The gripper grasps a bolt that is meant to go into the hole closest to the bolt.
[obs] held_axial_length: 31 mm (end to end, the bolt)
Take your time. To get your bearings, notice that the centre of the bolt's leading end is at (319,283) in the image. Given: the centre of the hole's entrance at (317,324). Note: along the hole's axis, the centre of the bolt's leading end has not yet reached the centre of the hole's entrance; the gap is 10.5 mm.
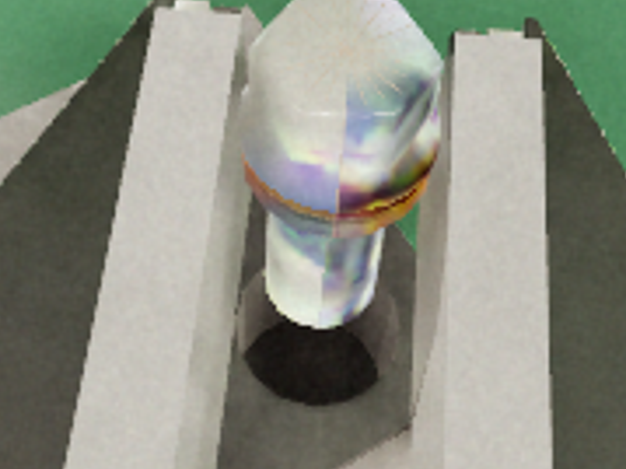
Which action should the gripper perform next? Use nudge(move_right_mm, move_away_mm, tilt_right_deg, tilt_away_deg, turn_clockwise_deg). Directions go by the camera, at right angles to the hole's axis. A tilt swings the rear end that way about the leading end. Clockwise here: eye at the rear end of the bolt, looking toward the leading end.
nudge(0.4, 0.3, 1, -9, 0)
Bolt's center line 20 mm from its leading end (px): (335,144)
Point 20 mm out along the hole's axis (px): (331,236)
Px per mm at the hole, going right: 10.5
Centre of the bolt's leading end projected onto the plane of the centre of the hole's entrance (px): (313,326)
